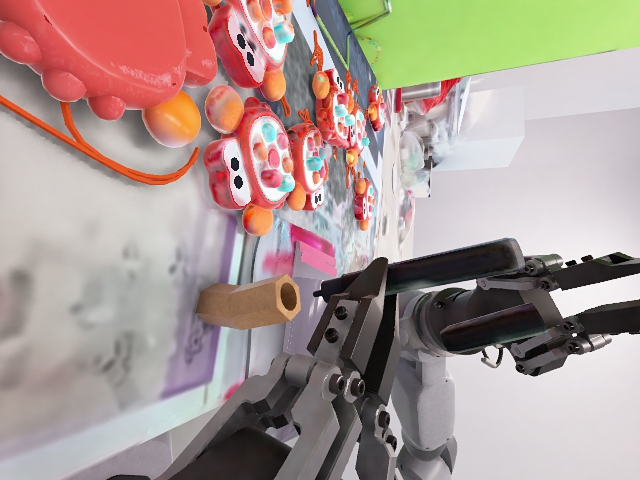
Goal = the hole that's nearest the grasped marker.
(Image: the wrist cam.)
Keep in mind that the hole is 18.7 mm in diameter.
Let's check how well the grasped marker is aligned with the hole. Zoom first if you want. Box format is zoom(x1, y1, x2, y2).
zoom(230, 200, 420, 390)
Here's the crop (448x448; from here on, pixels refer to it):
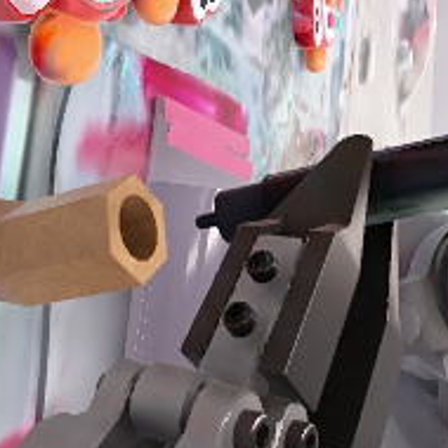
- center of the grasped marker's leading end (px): (195,223)
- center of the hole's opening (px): (138,227)
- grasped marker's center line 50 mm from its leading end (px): (398,182)
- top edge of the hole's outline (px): (132,193)
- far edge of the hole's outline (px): (156,223)
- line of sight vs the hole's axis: 57°
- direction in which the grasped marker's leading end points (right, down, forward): [-0.87, 0.26, 0.41]
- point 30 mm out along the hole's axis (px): (235,205)
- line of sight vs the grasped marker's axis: 62°
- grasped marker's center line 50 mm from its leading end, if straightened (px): (397,178)
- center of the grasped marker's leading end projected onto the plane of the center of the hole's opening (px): (118,240)

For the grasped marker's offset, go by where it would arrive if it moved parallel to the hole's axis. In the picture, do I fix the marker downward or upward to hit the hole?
Fix it upward in the picture.

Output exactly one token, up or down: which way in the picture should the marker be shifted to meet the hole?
up

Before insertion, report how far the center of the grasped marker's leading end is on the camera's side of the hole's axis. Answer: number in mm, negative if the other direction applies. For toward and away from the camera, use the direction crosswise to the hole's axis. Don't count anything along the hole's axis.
11

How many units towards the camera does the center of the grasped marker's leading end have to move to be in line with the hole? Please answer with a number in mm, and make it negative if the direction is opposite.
-11

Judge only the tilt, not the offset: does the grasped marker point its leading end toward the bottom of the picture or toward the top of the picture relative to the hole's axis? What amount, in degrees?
up, 1°
